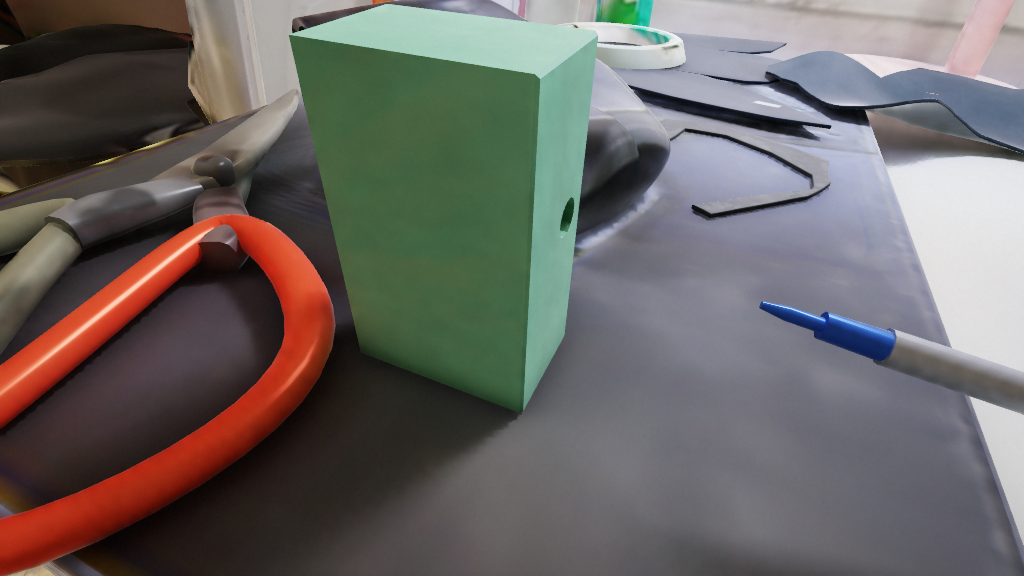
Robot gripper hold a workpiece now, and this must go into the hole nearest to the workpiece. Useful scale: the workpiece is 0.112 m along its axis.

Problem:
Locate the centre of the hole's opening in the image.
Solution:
(567, 217)

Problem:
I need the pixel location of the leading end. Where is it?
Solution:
(760, 304)

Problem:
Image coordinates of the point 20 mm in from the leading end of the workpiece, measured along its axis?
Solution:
(898, 351)

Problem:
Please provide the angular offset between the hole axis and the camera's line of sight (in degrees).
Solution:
76

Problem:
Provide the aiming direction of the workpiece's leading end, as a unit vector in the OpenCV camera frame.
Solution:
[-0.93, -0.33, 0.17]

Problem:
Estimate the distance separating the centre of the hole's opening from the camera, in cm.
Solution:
9.4 cm

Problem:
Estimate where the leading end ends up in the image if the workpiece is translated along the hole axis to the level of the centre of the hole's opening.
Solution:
(555, 249)

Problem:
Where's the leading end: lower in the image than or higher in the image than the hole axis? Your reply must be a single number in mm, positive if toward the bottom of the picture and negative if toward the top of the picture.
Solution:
5.9

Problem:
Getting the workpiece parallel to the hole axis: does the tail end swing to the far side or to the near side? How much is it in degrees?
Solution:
8° to the near side

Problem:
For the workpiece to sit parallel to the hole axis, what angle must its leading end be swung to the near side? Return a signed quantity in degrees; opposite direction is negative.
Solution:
-8

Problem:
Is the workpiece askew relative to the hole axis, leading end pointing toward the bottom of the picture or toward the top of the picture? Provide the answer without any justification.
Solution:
up

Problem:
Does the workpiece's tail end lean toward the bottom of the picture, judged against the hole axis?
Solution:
yes
